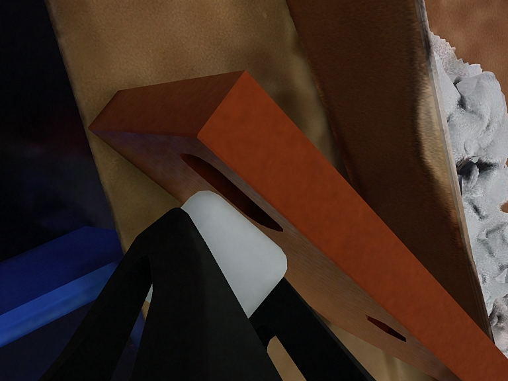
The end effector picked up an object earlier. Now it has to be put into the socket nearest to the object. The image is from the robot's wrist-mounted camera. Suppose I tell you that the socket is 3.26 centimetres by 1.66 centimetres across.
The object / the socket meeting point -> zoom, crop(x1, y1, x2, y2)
crop(60, 50, 360, 350)
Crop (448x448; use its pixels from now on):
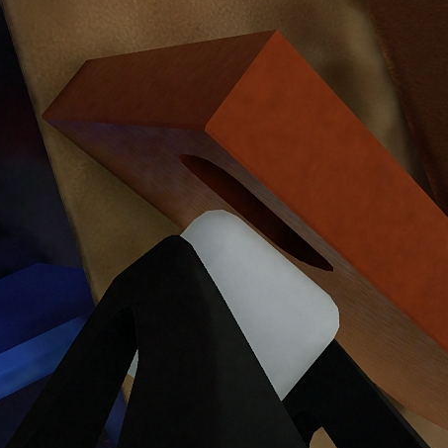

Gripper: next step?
Swing the object's back end 6° to the right and 9° toward the viewer, pivoting on its leading end. Turn it 17° clockwise, as seen from its back end. Shift the object 7.3 mm to the left. Then slide it straight in.

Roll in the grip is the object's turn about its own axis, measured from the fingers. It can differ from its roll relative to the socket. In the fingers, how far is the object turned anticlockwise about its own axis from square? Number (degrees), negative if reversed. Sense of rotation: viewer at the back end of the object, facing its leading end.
16
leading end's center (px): [283, 256]
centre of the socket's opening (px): [258, 215]
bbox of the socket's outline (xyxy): [179, 153, 333, 270]
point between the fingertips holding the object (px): [227, 307]
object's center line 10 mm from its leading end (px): [244, 302]
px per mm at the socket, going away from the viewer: 1.2
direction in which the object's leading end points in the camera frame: [0.65, -0.76, 0.08]
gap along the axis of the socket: 3.3 mm
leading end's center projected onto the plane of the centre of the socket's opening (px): [294, 239]
